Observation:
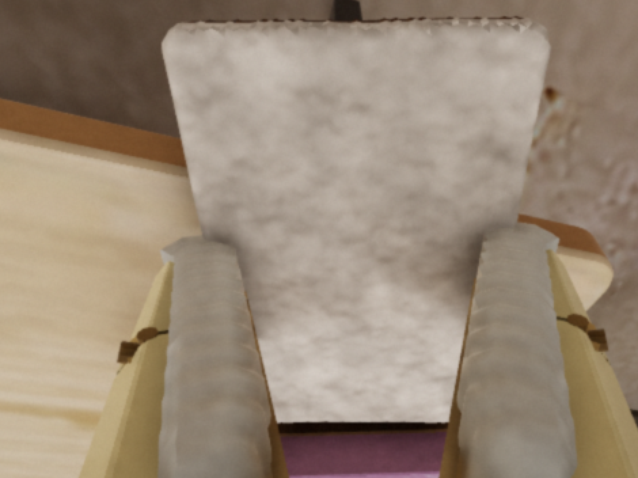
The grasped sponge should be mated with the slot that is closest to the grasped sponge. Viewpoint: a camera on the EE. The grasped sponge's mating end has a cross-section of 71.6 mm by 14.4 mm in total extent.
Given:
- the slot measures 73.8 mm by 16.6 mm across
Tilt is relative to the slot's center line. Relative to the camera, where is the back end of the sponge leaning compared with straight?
Away from the camera

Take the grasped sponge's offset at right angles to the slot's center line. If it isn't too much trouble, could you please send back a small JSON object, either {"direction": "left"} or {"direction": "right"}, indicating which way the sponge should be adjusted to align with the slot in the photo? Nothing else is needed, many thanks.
{"direction": "left"}

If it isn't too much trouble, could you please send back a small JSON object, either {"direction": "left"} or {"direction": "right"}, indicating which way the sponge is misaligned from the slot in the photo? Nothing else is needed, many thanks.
{"direction": "right"}

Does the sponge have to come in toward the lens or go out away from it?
out

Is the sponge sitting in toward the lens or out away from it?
in

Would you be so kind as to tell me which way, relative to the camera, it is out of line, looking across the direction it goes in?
Toward the camera
